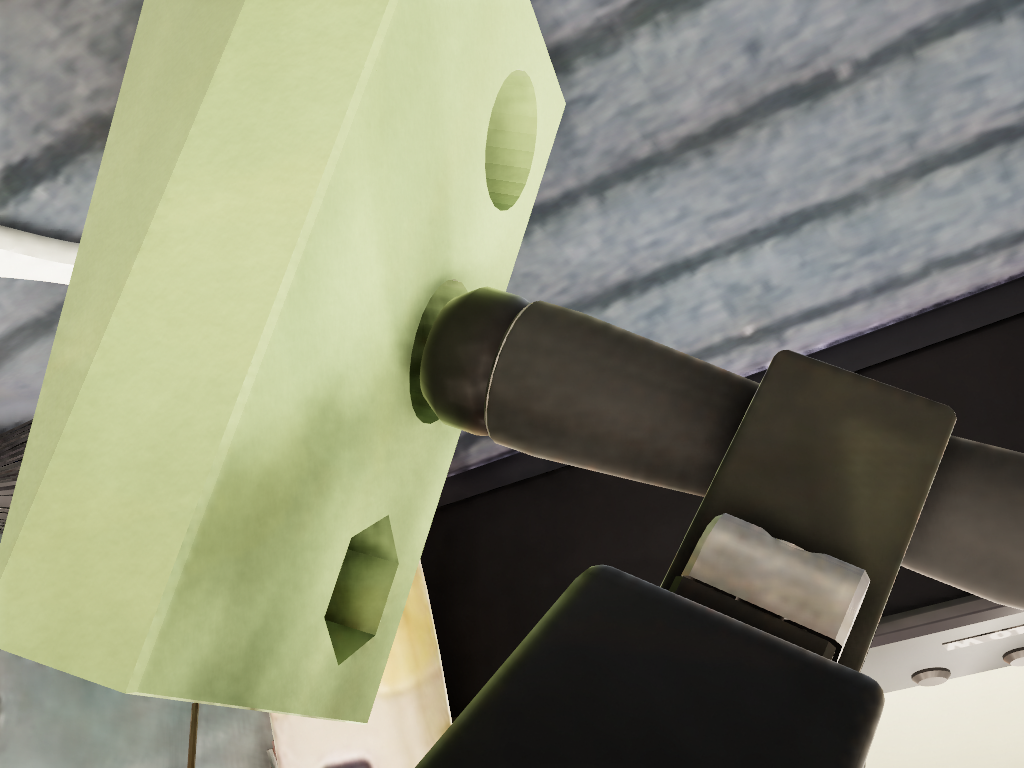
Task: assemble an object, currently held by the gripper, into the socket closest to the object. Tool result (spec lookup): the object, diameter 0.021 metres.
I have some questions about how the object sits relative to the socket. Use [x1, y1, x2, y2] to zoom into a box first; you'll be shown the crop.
[210, 140, 660, 590]
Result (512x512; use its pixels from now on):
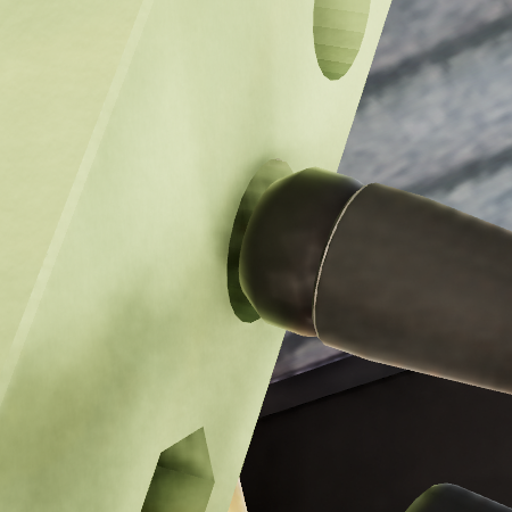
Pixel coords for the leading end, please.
[258, 234]
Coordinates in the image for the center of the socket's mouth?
[264, 241]
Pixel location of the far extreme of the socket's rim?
[294, 247]
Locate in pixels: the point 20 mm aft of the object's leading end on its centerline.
[402, 280]
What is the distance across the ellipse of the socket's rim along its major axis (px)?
168
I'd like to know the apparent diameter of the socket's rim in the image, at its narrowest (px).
64
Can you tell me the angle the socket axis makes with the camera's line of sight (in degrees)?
68
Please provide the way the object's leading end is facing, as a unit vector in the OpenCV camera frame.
[-0.90, -0.29, 0.32]
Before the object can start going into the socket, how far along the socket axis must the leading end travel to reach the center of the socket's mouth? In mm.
2 mm
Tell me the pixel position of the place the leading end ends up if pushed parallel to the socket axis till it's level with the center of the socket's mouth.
[247, 232]
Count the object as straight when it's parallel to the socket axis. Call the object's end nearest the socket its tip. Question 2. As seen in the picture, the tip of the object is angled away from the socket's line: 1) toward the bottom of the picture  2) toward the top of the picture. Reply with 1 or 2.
2
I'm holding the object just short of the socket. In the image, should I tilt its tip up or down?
Down
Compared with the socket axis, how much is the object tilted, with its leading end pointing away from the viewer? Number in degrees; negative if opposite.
0
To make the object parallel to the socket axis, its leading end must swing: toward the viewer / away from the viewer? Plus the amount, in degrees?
0°
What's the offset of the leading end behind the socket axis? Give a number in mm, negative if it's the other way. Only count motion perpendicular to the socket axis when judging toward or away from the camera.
-6
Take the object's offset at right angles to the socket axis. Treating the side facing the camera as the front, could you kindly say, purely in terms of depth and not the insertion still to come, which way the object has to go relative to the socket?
Toward the back
